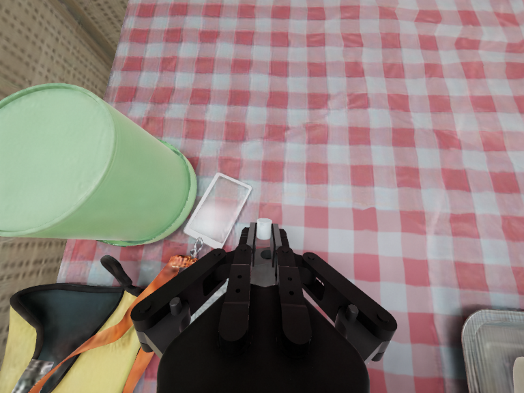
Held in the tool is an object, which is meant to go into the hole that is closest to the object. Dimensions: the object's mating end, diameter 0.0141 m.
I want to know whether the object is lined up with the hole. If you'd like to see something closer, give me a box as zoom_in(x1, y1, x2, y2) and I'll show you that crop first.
zoom_in(220, 190, 320, 290)
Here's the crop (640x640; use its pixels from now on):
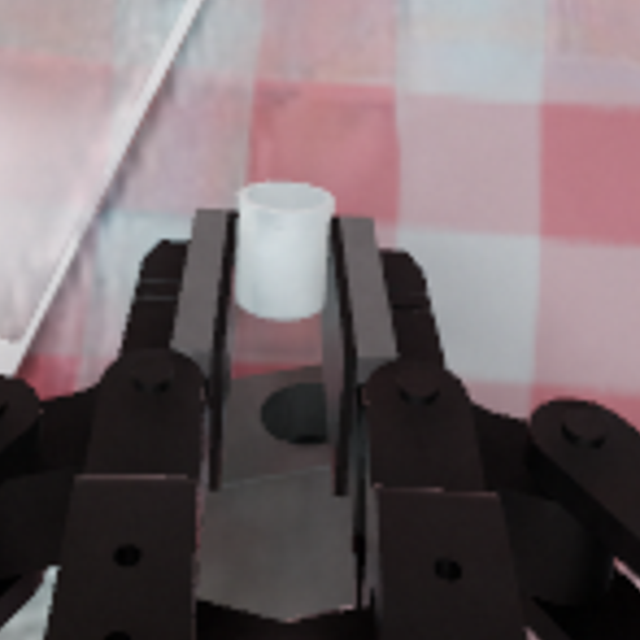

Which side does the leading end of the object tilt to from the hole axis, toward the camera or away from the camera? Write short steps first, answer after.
If it were straight, the object would be seen about 58° from end-on
It's seen about 66° from end-on
Its tail end leans 66 - 58 = 8° away from the camera, so its leading end points toward the camera
Final answer: Toward

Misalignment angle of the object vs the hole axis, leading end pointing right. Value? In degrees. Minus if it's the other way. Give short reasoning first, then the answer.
Leading end at x=280, y=303
10 mm back along its center line: x=283, y=242
If it were straight, that would be at x=277, y=246
The difference has a component of 6.3 px right
At about 6.53 px/mm, that's 6.3 / 6.53 = 1.0 mm
Its tail end leans asin(1.0 / 10) = 6° that way, so its leading end points left
Final answer: -6

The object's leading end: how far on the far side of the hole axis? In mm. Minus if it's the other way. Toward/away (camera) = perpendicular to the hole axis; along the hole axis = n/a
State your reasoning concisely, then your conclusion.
Leading end at x=280, y=303, hole at x=308, y=412
Gap along the axis ≈ 18.3 mm
Pushed straight in, it lands at x=285, y=402
Its miss has a component of 11.0 px away from the camera
Scale that way ≈ 3.96 px/mm
Offset = 11.0 / 3.96 = 2.8 mm
Final answer: 2.8

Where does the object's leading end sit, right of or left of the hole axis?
Left

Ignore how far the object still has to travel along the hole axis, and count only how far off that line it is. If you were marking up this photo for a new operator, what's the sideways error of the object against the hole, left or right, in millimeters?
Left, 3.6 mm
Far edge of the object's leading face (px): x=279, y=285
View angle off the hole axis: 53°
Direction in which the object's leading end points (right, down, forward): [-0.05, 0.98, 0.19]
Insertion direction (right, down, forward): [0.05, 0.95, 0.32]
